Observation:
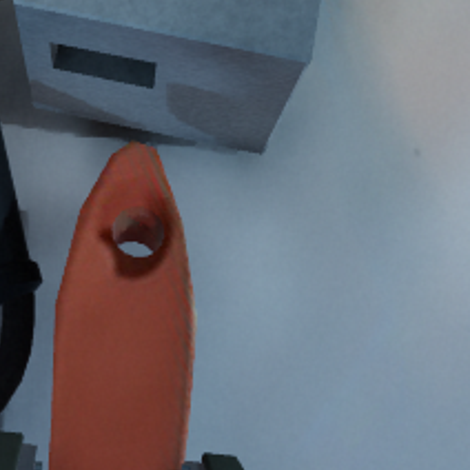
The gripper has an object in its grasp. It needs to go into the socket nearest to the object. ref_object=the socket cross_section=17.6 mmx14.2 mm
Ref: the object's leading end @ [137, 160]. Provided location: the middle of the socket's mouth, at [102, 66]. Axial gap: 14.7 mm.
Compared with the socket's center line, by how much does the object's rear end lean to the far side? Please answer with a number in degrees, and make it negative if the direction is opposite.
-15

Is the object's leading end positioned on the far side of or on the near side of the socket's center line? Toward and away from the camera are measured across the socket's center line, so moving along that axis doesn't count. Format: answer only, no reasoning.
Near side

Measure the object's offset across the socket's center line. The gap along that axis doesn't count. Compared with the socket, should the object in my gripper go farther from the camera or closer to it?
It should go farther from the camera.

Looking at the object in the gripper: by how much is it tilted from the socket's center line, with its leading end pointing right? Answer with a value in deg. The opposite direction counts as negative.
-4

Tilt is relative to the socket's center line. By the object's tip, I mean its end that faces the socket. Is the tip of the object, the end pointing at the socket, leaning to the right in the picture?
No

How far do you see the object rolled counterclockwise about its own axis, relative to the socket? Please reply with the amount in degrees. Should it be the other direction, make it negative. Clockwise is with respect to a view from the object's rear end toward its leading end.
0

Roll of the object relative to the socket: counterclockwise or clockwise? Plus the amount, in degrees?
0 deg

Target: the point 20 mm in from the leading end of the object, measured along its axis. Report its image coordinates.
[123, 278]

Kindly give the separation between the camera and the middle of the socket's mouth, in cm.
20.4 cm

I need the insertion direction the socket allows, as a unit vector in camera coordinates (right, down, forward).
[0.21, -0.91, 0.37]

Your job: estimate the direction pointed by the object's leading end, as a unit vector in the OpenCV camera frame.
[0.12, -0.80, 0.59]

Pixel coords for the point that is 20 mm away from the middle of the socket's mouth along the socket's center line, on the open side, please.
[76, 183]

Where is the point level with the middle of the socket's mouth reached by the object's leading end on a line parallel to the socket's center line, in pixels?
[155, 73]
